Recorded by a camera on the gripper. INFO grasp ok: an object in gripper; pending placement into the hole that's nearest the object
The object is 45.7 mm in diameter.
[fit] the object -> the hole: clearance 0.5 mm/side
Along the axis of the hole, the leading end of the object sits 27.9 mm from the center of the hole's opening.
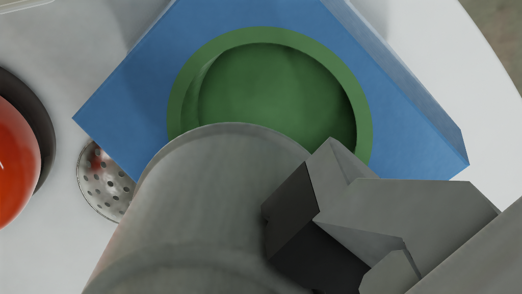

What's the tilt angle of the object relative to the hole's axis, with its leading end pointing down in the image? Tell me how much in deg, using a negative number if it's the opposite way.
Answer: 3.4
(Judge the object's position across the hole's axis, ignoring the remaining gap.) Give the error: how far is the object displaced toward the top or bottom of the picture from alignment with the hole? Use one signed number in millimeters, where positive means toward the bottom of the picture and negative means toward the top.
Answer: +11.3 mm
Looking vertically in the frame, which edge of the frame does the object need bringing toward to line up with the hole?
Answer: The top edge
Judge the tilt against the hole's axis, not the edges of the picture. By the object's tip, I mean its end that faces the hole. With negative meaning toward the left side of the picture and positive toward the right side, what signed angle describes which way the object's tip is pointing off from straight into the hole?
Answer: -10.1°
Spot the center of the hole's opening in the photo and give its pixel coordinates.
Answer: [265, 132]
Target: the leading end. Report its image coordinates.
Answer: [235, 221]
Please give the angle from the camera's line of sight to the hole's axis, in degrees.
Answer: 22.8
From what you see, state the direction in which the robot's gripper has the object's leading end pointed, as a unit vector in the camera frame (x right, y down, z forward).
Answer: [0.06, -0.29, 0.95]
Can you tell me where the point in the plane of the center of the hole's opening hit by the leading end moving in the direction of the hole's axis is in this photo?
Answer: [264, 173]
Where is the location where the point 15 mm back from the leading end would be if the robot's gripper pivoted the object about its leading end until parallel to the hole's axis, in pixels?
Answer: [214, 255]
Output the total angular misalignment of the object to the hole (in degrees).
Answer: 10.6
